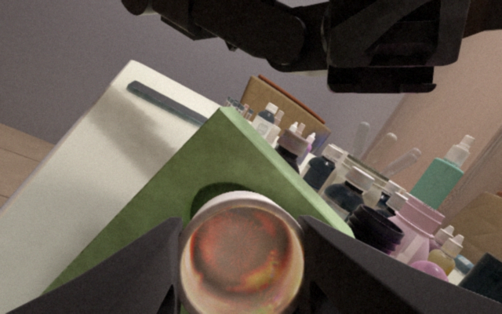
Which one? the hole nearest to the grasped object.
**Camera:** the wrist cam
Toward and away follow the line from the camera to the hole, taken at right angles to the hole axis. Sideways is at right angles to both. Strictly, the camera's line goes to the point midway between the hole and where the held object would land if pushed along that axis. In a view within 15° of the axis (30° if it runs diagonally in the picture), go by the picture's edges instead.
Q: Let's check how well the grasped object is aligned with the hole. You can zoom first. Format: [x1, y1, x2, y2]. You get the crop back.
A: [160, 74, 400, 314]
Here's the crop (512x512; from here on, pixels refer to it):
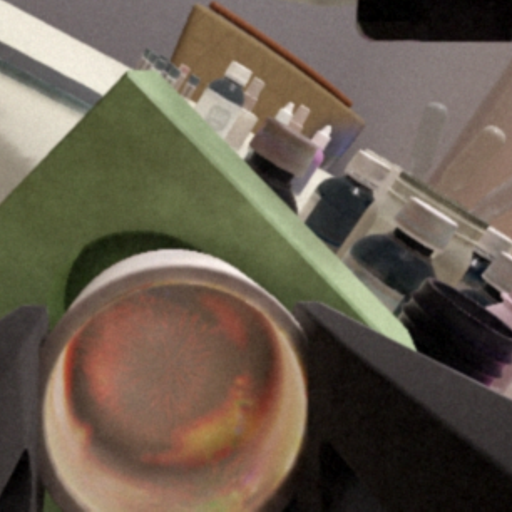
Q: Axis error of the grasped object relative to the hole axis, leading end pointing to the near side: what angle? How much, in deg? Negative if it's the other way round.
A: -11
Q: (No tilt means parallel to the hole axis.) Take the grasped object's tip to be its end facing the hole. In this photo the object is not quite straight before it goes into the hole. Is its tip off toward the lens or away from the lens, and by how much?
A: Away from the lens, 11°
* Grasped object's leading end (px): [170, 361]
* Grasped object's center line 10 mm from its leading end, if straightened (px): [153, 400]
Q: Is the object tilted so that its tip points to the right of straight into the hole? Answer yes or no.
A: no
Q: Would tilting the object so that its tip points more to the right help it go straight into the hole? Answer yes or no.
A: yes
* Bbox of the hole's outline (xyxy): [43, 230, 246, 429]
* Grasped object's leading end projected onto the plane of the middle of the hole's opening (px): [192, 311]
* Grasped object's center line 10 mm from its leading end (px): [174, 391]
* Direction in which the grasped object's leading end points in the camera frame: [-0.08, -0.05, 1.00]
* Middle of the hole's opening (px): [142, 331]
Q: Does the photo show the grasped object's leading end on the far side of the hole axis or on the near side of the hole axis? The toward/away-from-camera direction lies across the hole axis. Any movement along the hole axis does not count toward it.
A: Near side
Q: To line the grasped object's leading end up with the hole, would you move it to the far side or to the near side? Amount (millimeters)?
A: 6.5 mm to the far side
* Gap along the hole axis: 17.3 mm
